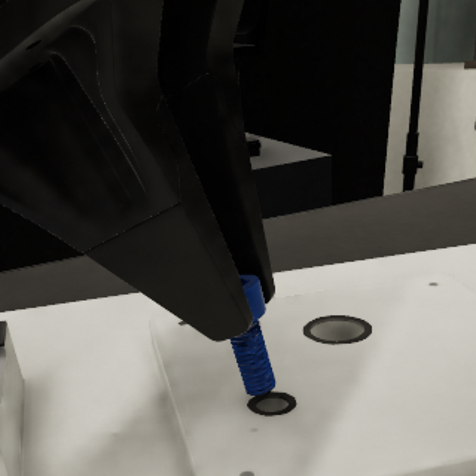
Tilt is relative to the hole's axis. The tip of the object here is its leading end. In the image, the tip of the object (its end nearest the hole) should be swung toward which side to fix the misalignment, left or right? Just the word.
left
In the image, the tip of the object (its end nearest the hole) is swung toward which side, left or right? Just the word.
right
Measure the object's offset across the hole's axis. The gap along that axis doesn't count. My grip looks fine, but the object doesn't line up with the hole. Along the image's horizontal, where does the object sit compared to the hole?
To the left of it.
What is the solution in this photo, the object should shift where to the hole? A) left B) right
B
